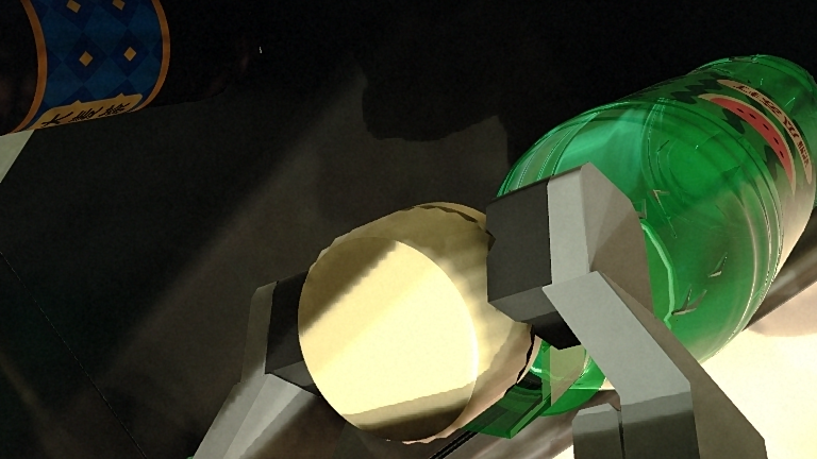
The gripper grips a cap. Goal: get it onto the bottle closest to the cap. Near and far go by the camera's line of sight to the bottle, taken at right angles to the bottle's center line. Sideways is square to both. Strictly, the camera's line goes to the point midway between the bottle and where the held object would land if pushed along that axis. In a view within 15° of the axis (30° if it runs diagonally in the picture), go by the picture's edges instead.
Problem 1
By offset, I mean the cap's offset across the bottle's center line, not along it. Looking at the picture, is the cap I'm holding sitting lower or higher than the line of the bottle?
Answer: higher

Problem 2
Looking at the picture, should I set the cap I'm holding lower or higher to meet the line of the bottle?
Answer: lower

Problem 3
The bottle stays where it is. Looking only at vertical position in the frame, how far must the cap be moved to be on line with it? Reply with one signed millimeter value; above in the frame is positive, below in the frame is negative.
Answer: -10 mm

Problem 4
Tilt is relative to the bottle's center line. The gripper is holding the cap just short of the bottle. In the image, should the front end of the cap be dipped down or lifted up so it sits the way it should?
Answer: up

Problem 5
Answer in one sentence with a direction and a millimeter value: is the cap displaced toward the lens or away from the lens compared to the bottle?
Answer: It is displaced 9 mm toward the lens.

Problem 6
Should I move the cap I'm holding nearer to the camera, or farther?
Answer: I should move it farther.
